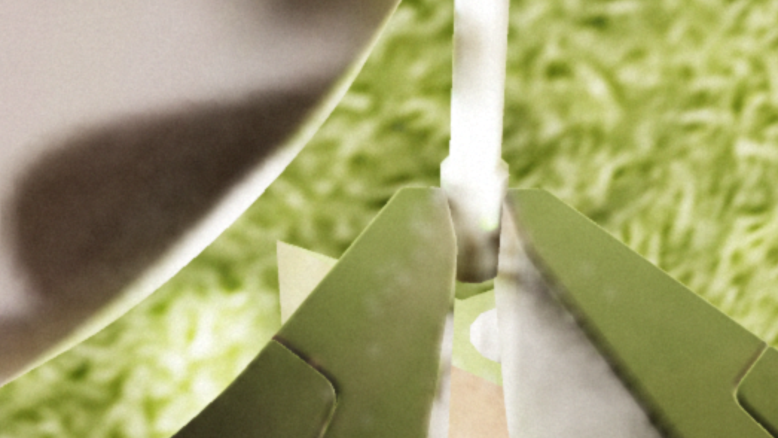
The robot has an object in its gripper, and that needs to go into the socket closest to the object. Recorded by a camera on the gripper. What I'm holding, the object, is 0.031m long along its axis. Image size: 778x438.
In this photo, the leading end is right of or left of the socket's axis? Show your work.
Leading end at (470, 262), socket at (514, 335)
Gap along the axis ≈ 11.5 mm
Pushed straight in, it lands at (466, 357)
Its miss has a component of 45.9 px left
Scale that way ≈ 10.45 px/mm
Offset = 45.9 / 10.45 = 4.4 mm
Answer: left
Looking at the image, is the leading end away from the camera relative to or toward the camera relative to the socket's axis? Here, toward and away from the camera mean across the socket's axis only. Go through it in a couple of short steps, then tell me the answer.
Leading end at (470, 262), socket at (514, 335)
Gap along the axis ≈ 11.5 mm
Pushed straight in, it lands at (466, 357)
Its miss has a component of 25.2 px toward the camera
Scale that way ≈ 7.05 px/mm
Offset = 25.2 / 7.05 = 3.6 mm
Answer: toward
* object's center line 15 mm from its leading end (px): (476, 122)
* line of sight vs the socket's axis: 48°
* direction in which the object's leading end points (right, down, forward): [0.03, 0.84, 0.54]
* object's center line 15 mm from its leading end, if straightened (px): (476, 121)
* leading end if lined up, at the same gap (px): (520, 241)
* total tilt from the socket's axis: 0°
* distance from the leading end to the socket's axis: 5.7 mm
